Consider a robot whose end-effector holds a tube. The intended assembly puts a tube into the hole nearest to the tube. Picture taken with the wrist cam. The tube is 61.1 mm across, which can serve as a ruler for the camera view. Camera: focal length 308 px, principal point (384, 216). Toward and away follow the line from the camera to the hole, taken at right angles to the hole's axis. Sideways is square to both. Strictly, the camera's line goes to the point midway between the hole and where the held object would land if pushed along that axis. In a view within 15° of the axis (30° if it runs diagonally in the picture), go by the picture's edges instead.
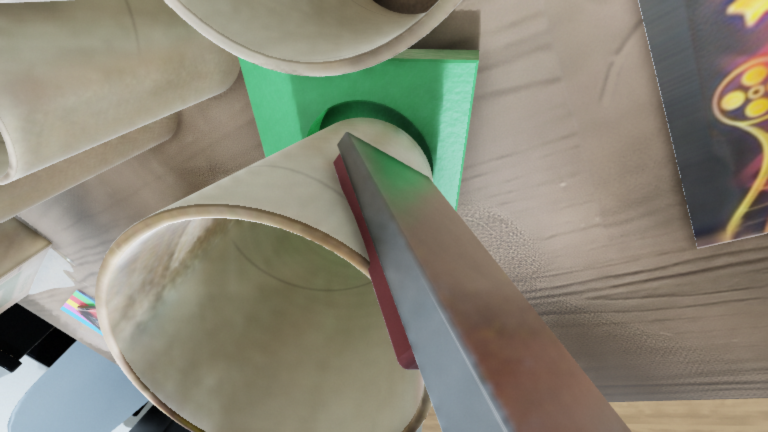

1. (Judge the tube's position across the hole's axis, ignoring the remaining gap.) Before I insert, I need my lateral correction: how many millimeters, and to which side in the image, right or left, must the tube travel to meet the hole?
3.9 mm, left
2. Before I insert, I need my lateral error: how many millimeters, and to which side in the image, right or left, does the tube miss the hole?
3.9 mm, right
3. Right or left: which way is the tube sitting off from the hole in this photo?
right
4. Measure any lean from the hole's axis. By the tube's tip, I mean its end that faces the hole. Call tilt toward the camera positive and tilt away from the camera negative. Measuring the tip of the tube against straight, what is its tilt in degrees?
-14°
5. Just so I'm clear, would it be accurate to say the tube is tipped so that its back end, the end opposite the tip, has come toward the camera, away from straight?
Yes
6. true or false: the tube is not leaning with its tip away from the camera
false
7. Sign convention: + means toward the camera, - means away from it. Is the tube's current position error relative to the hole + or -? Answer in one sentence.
The error is -.
